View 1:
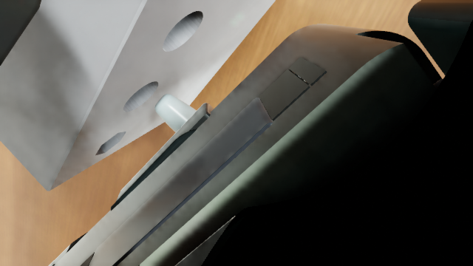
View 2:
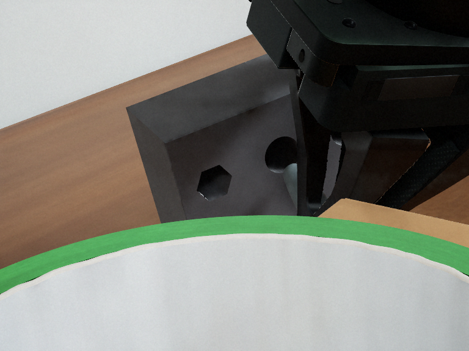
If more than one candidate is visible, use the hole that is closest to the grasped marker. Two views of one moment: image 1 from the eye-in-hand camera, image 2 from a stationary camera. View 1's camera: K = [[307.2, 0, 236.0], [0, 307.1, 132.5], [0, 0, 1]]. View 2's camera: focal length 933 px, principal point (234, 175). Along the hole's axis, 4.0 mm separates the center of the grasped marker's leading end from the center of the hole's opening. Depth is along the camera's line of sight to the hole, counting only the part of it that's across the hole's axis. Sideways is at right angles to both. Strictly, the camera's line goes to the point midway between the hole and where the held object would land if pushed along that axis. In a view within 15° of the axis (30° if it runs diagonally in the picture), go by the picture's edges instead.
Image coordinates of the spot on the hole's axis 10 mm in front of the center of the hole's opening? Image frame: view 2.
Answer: (294, 163)
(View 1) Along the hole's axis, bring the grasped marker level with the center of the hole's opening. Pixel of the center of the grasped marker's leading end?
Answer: (151, 91)
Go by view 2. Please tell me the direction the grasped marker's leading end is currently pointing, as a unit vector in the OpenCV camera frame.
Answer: [-0.36, -0.65, 0.68]
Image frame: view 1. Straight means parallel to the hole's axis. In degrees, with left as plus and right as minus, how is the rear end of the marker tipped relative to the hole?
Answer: -8°
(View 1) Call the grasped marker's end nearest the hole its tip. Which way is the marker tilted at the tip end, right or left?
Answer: Left
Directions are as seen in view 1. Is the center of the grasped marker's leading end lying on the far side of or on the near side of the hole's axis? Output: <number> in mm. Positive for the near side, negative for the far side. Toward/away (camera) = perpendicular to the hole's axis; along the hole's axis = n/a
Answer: -3
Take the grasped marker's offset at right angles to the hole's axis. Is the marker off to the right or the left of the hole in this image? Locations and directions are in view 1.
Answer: The right
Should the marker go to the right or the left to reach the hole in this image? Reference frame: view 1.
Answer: The left
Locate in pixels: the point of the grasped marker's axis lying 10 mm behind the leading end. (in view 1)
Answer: (182, 118)
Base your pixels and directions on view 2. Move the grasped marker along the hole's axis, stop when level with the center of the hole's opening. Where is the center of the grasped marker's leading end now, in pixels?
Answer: (286, 165)
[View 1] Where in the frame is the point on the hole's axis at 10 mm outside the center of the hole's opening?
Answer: (161, 118)
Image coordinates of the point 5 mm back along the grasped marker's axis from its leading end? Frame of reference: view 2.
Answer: (296, 177)
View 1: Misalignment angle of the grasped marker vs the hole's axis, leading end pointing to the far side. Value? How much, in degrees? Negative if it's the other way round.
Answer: -18
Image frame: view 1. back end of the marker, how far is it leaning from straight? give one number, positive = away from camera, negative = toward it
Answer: +18°
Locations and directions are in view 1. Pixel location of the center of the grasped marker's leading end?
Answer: (159, 100)
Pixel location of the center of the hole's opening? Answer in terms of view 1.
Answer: (141, 96)
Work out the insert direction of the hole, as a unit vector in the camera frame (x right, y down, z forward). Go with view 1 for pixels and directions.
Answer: [-0.68, -0.73, 0.00]
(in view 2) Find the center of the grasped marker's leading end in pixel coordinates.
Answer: (290, 169)
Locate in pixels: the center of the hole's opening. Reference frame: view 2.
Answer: (282, 154)
